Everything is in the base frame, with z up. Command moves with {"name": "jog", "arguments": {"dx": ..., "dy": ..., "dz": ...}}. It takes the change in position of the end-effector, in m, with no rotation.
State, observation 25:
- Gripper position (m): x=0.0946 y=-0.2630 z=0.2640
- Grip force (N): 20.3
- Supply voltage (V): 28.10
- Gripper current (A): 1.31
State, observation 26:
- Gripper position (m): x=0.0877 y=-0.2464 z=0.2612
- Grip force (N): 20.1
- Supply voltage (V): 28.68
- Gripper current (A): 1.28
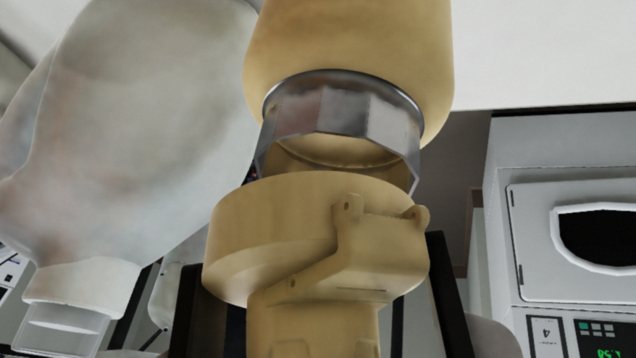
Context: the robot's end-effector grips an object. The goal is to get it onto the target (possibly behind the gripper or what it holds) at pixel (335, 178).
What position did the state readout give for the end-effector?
x=0.0877 y=-0.2464 z=0.2612
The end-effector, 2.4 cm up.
{"name": "jog", "arguments": {"dx": 0.0000, "dy": 0.0000, "dz": 0.0240}}
